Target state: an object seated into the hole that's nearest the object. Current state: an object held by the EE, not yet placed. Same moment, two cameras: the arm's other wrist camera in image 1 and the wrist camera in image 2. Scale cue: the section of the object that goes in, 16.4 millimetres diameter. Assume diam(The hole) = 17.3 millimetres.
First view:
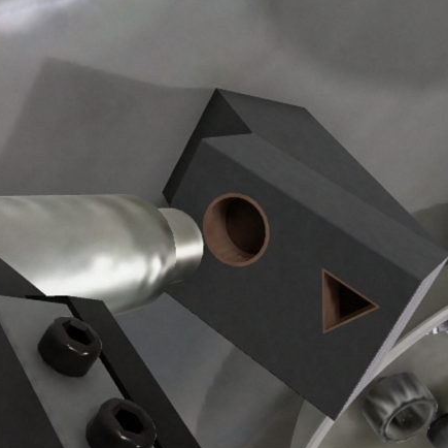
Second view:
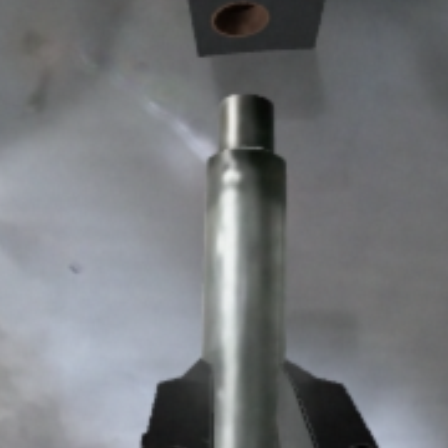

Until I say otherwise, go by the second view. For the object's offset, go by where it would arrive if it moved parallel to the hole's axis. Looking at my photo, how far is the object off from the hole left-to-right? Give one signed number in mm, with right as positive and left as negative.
-2.3 mm
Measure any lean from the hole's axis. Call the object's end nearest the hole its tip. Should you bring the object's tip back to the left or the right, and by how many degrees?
The left, 7°
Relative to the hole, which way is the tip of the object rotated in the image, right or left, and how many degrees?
Right, 7 degrees
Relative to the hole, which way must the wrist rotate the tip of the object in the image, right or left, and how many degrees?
Left, 7 degrees
